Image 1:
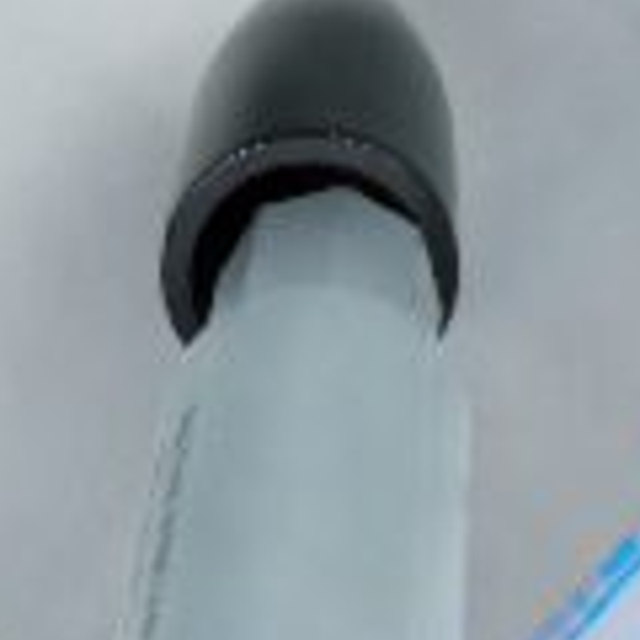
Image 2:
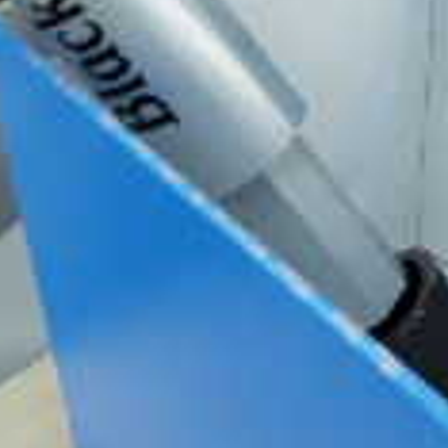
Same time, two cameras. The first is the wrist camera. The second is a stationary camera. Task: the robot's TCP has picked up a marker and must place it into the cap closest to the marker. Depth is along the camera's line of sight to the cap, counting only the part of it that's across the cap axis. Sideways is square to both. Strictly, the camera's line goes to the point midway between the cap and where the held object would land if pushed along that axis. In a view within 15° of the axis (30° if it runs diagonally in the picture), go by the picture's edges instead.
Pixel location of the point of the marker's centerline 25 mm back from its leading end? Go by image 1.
(312, 428)
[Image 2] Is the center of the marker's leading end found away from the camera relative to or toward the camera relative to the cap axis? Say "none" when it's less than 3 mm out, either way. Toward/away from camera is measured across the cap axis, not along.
none
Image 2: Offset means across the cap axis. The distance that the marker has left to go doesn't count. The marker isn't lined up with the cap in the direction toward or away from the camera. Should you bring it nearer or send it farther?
Farther
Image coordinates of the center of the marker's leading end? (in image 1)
(329, 292)
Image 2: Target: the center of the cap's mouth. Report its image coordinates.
(374, 304)
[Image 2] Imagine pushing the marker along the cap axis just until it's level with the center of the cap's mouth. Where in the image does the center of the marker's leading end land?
(371, 311)
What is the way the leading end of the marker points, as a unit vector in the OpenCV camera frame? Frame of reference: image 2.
[0.58, 0.75, 0.31]
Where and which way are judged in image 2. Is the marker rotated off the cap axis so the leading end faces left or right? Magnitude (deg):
1° left
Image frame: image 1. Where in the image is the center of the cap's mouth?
(309, 277)
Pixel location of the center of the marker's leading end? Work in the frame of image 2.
(362, 300)
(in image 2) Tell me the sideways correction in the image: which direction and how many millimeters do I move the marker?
Right, 1 mm
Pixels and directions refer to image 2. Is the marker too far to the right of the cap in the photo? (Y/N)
N
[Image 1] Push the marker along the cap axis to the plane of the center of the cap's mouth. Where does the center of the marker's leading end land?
(330, 280)
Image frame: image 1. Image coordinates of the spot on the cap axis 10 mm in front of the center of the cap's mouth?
(305, 330)
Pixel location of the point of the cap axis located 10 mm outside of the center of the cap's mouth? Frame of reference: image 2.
(333, 258)
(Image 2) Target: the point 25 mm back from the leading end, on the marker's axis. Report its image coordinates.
(258, 177)
